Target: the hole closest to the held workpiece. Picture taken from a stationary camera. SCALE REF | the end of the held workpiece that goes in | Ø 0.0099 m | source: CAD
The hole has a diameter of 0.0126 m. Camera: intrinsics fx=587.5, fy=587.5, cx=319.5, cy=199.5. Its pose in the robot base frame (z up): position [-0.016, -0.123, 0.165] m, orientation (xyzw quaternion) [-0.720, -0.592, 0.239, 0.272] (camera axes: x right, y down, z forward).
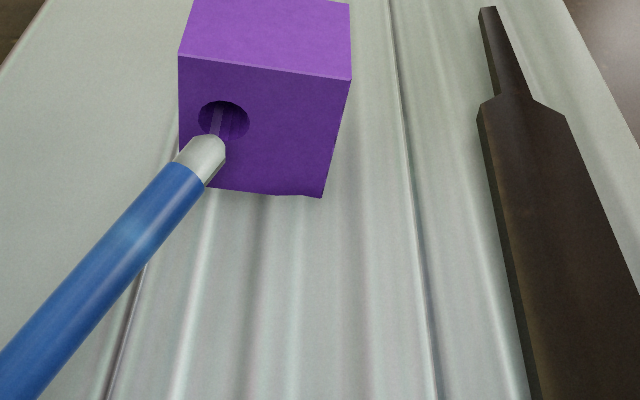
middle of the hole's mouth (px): x=223, y=121
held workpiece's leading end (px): x=215, y=142
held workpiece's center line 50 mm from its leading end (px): x=62, y=323
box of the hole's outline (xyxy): [197, 100, 249, 140]
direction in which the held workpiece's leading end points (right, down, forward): [0.46, -0.71, 0.54]
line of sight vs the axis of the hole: 41 degrees
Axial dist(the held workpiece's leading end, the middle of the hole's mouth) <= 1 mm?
no
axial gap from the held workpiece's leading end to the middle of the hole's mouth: 12.5 mm
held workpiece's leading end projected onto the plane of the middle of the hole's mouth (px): x=222, y=107
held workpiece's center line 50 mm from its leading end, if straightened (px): x=175, y=341
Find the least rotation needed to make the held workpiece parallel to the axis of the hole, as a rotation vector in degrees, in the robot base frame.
[-1, -4, 26]
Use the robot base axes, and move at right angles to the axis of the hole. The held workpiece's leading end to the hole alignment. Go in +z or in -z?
-z
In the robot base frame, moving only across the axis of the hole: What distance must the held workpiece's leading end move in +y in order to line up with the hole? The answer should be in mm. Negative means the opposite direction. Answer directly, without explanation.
-0.4
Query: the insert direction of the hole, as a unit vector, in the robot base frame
[-0.98, 0.20, 0.00]
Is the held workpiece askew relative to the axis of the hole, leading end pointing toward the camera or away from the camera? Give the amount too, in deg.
toward, 12 degrees
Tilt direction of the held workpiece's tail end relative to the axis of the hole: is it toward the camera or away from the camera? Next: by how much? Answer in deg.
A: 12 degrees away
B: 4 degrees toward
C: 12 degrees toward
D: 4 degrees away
A
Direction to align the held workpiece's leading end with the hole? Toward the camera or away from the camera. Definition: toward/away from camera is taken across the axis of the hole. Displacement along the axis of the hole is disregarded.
away
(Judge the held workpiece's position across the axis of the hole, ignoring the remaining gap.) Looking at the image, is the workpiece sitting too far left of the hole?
Yes
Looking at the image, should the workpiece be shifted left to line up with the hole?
No
